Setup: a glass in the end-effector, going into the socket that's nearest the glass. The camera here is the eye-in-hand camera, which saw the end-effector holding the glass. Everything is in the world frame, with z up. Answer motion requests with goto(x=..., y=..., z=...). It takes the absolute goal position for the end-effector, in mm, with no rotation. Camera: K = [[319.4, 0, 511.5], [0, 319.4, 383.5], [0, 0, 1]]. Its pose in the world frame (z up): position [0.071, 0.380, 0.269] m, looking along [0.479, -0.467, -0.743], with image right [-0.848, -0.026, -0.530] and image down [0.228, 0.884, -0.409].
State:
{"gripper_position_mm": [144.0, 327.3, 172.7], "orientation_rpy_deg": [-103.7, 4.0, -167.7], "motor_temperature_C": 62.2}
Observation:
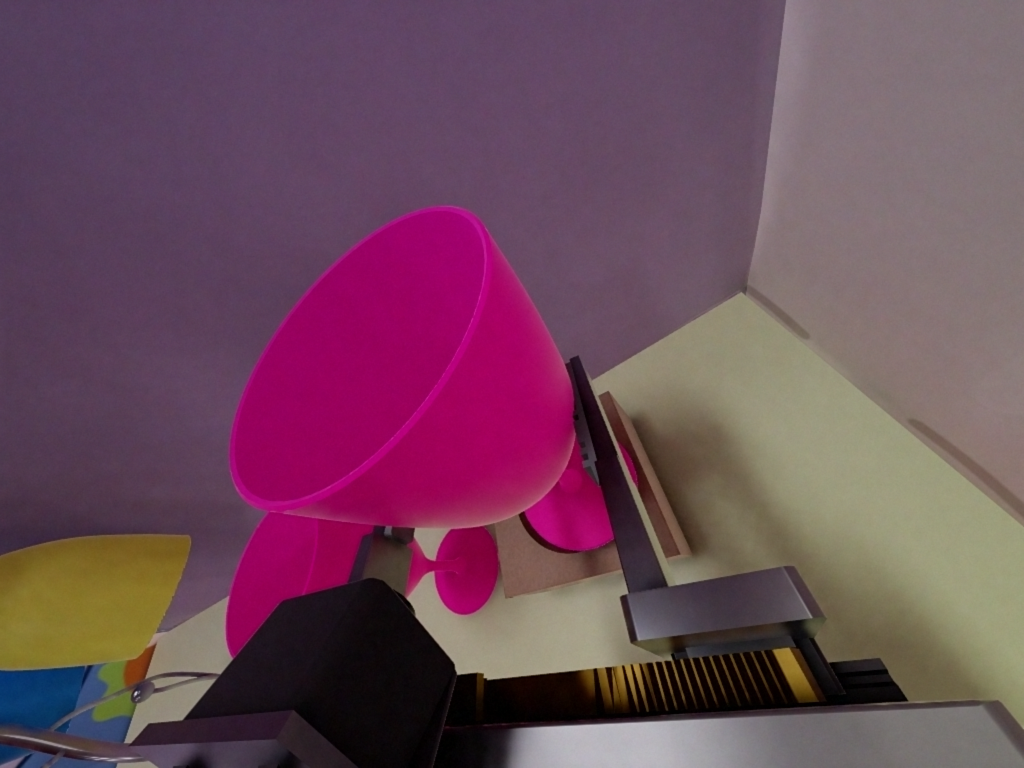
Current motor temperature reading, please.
62.2 C
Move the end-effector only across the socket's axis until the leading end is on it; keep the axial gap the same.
goto(x=156.9, y=328.6, z=172.7)
